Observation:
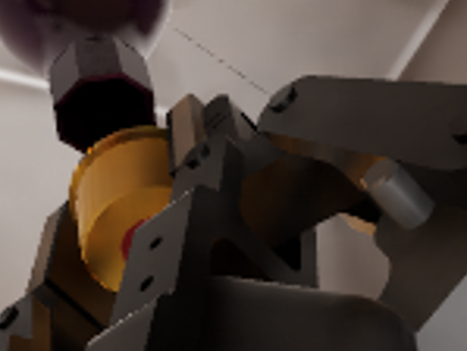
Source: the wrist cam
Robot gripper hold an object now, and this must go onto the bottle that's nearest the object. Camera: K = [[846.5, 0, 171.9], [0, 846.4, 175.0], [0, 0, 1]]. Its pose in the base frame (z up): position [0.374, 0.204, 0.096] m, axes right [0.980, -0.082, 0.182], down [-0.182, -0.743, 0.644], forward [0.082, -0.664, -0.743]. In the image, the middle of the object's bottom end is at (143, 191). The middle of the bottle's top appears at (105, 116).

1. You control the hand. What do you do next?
Swing the object's back end 9° to the far side, pivoting on its leading end. Shift the object 5 mm left and 3 mm to the near side. Then push it straight on.
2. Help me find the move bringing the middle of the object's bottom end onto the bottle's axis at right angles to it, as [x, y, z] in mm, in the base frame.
[-4.8, 2.4, 0.0]
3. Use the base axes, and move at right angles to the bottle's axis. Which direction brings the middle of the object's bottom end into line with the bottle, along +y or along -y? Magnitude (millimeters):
+y, 2 mm
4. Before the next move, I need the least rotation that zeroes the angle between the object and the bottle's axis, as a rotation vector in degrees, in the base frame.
[9, 1, 0]
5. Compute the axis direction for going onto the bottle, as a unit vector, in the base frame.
[0.00, 0.00, -1.00]
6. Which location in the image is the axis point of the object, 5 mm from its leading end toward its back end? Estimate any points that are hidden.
(146, 204)
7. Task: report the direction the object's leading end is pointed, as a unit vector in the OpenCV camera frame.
[-0.15, -0.52, 0.84]
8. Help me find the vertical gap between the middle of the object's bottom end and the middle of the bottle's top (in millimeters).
26 mm
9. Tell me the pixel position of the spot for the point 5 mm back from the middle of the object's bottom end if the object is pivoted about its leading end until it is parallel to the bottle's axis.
(146, 207)
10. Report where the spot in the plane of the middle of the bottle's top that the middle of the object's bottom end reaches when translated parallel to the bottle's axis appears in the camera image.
(126, 120)
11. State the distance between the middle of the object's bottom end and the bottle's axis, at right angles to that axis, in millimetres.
5 mm
